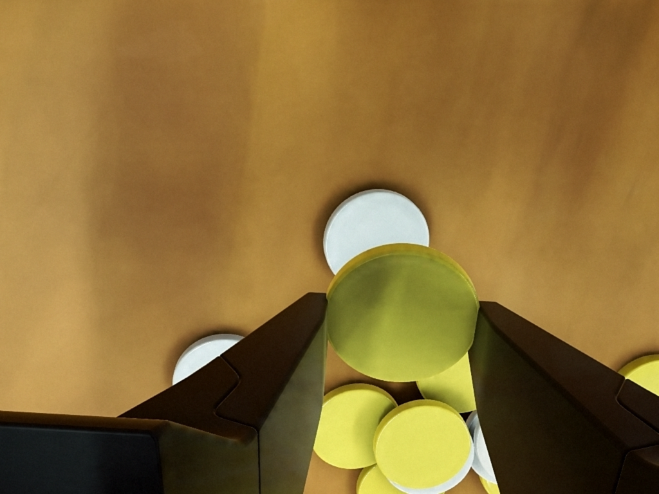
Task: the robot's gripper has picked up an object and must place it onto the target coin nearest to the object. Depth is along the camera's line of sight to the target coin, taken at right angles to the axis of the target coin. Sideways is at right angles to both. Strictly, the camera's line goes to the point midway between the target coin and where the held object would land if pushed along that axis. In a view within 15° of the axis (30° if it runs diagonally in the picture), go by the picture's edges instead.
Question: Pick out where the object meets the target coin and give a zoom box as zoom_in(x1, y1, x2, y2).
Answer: zoom_in(210, 120, 520, 430)
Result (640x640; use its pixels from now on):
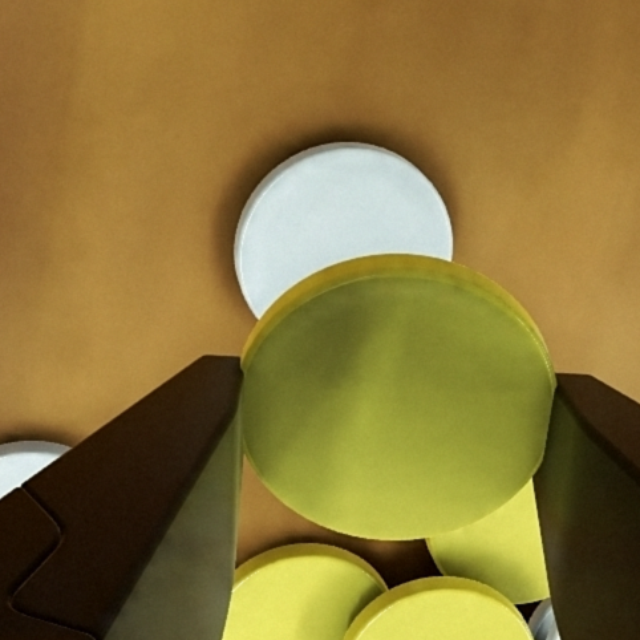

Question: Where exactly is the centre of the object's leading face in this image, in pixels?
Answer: (392, 392)

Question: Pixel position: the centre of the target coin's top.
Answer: (346, 255)

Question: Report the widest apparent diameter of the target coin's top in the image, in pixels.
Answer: 221 px

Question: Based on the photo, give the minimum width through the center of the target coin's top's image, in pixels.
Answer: 203 px

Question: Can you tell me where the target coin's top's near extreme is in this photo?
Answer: (292, 163)

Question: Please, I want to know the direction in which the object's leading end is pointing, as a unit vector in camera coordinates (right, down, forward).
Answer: [0.06, -0.44, 0.90]

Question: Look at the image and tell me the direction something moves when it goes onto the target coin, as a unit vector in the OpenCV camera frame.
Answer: [-0.12, -0.33, 0.94]

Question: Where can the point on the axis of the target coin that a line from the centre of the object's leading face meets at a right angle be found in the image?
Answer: (447, 415)

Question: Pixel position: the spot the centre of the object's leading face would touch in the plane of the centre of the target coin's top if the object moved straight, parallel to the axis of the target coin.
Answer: (306, 237)

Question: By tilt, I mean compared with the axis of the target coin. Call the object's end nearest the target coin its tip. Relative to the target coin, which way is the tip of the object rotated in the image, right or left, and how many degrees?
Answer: Right, 13 degrees

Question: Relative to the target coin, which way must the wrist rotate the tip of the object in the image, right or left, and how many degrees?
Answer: Left, 13 degrees

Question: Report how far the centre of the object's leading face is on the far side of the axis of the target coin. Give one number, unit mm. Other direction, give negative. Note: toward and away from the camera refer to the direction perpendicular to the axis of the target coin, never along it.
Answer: -5.0

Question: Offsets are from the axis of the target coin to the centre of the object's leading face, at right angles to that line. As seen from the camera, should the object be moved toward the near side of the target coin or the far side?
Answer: far

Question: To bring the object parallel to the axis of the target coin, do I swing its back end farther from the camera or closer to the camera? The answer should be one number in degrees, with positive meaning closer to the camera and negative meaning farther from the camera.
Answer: 1

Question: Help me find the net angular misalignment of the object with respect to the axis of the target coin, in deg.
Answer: 13°
